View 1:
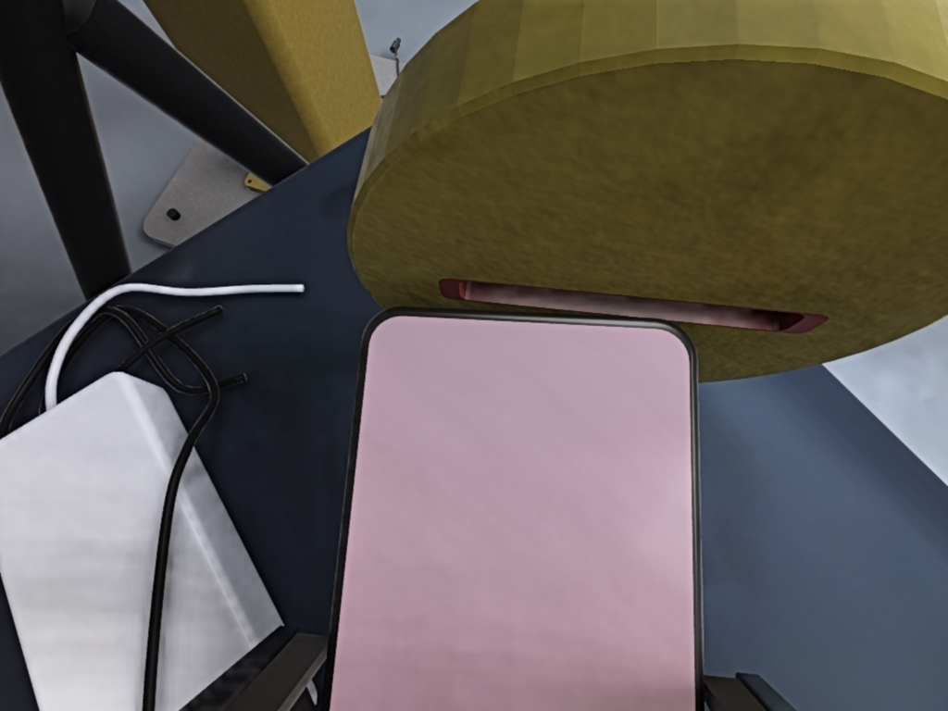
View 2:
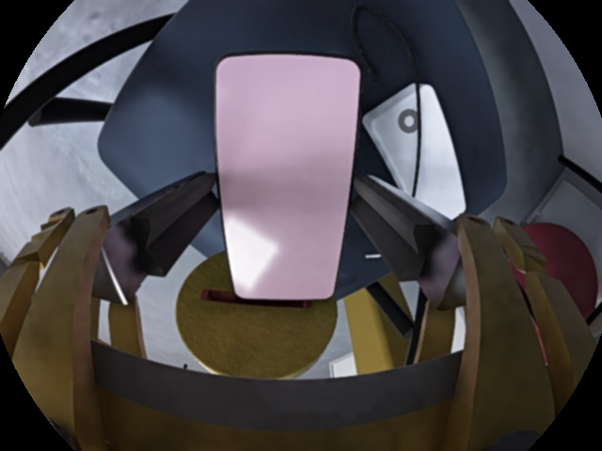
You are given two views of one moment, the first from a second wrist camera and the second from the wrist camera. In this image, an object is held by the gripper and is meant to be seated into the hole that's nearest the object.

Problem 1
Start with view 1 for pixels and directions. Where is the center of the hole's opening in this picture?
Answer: [623, 306]

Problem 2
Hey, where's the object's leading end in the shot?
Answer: [526, 314]

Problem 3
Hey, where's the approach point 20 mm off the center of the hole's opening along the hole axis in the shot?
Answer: [620, 391]

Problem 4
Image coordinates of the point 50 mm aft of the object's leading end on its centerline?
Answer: [515, 544]

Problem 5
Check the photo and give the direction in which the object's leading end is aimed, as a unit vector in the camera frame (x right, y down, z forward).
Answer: [0.07, -0.98, 0.18]

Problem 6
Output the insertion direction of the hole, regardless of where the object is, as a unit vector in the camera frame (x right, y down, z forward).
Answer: [0.13, -0.94, 0.32]

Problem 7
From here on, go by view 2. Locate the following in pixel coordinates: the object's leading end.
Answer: [284, 297]

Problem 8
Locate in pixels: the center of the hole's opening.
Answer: [255, 299]

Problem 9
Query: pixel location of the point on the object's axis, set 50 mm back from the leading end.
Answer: [284, 240]

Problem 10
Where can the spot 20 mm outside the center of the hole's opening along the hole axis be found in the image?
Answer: [253, 283]

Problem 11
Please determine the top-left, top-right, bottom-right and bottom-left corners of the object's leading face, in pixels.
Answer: [240, 292], [328, 293], [329, 301], [239, 300]

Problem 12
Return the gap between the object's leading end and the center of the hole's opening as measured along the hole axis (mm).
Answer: 4.2 mm

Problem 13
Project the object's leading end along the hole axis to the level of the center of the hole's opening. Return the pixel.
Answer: [284, 301]

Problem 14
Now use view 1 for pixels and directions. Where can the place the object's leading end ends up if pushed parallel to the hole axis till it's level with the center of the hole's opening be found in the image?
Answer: [528, 297]

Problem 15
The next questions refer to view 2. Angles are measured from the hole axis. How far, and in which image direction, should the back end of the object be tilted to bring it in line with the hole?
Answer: 3° to the right

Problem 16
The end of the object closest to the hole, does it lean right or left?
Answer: It leans right.

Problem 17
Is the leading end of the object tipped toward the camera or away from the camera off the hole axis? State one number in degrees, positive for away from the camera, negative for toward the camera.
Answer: -9

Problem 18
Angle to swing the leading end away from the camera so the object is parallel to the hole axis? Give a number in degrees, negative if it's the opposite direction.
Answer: 9

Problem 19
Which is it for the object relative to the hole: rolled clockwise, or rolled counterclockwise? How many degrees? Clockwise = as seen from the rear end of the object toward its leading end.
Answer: 0°

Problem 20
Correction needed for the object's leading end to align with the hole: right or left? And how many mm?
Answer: left, 21.6 mm

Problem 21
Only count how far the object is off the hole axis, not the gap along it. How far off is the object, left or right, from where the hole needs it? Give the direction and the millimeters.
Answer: 21.6 mm right
